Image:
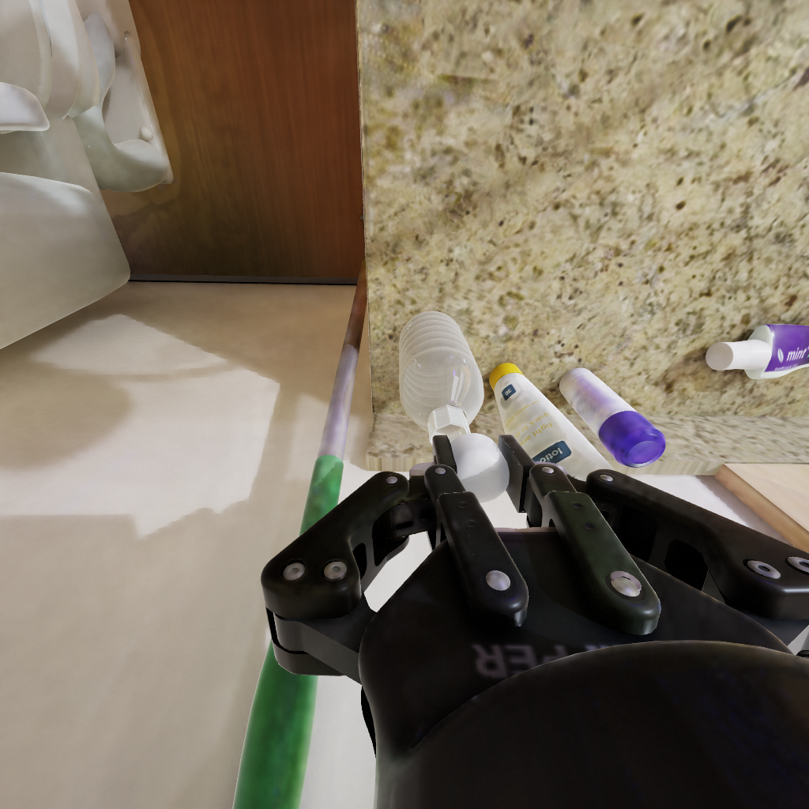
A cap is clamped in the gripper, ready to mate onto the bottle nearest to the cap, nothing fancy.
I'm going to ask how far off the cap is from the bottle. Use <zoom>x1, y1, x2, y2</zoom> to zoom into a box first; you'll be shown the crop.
<zoom>410, 400, 530, 520</zoom>
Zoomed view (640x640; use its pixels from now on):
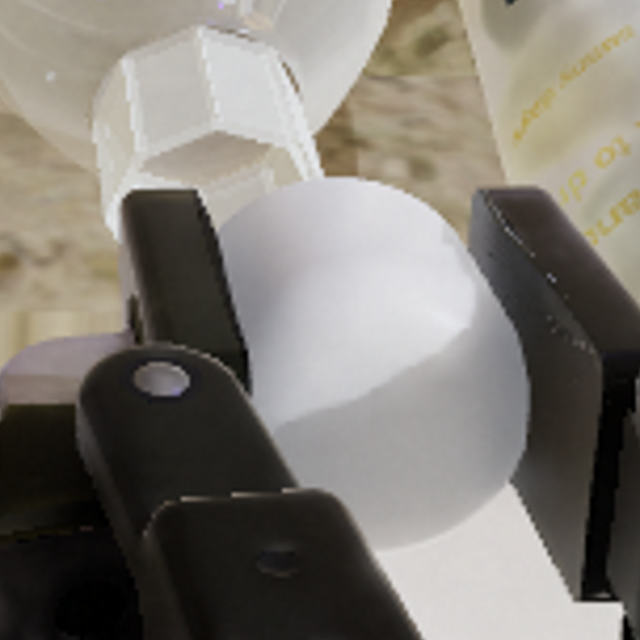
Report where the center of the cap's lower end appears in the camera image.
(330, 315)
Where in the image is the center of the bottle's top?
(217, 211)
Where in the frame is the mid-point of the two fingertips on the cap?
(328, 272)
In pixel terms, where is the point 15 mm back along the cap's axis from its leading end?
(362, 387)
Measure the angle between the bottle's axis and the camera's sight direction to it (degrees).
38 deg
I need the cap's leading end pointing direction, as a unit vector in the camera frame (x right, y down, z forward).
[0.01, -0.26, 0.97]
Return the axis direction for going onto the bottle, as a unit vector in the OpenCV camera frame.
[0.00, -0.51, 0.86]
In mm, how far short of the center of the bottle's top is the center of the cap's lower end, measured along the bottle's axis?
16 mm
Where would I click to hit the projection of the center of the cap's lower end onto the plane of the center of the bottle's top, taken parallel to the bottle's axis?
(303, 217)
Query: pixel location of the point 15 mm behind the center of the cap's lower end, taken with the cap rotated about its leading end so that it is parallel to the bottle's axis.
(360, 425)
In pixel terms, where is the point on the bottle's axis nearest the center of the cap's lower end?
(237, 309)
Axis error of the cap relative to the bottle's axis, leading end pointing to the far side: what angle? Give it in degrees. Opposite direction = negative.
15
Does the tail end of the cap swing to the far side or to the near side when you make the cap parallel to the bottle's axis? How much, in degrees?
far side, 15 deg
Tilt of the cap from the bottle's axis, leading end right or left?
left
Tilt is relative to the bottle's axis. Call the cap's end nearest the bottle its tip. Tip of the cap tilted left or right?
Left
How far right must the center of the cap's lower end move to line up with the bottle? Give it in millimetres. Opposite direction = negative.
-8
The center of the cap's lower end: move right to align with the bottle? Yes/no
no
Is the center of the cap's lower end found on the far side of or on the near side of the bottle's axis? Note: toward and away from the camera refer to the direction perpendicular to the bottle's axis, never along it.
far side
